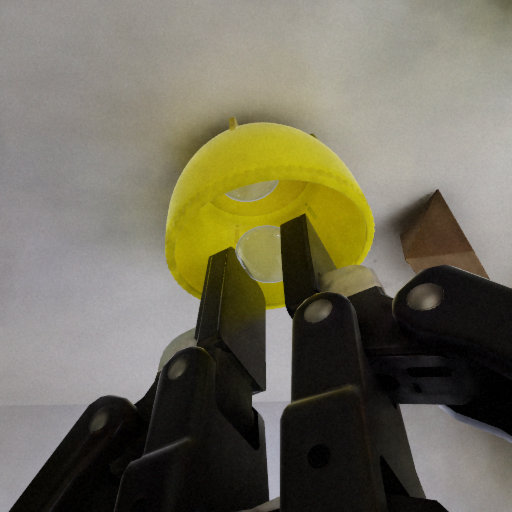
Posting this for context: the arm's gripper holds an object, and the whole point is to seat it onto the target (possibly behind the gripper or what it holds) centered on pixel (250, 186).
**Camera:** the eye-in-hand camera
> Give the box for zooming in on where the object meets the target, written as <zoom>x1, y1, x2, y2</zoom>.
<zoom>200, 140, 350, 290</zoom>
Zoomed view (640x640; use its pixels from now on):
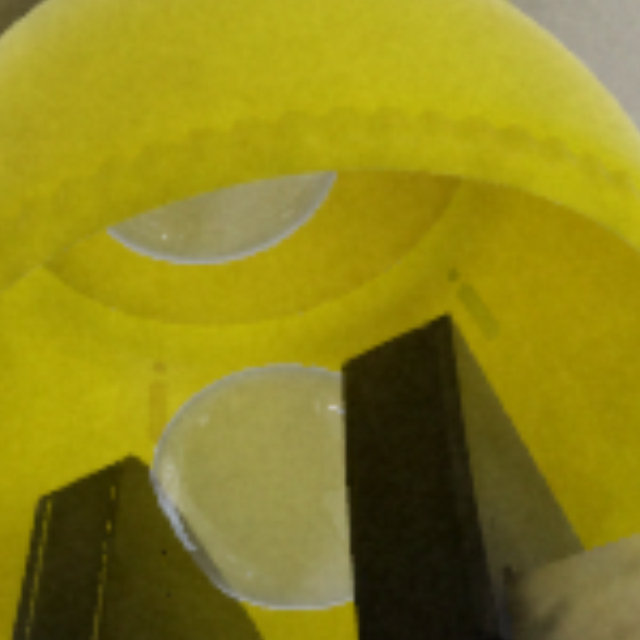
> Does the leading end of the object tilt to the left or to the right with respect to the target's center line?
Right
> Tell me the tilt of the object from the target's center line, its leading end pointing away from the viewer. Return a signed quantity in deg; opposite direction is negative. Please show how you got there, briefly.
If it were straight, the object would be seen about 50° from end-on
It's seen about 38° from end-on
Its tail end leans 50 - 38 = 12° toward the viewer, so its leading end points away from the viewer
Final answer: +12
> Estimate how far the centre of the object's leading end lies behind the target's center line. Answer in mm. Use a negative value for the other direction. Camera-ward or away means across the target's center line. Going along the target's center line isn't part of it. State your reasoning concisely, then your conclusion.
Leading end at (288, 467), target at (215, 198)
Gap along the axis ≈ 19.0 mm
Pushed straight on, it lands at (251, 277)
Its miss has a component of 83.9 px away from the viewer
Scale that way ≈ 9.96 px/mm
Offset = 83.9 / 9.96 = 8.4 mm
Final answer: +8.4
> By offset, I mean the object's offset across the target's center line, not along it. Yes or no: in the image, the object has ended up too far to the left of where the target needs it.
No
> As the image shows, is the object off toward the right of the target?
Yes
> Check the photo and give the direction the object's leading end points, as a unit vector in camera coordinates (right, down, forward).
[-0.05, -0.63, 0.78]
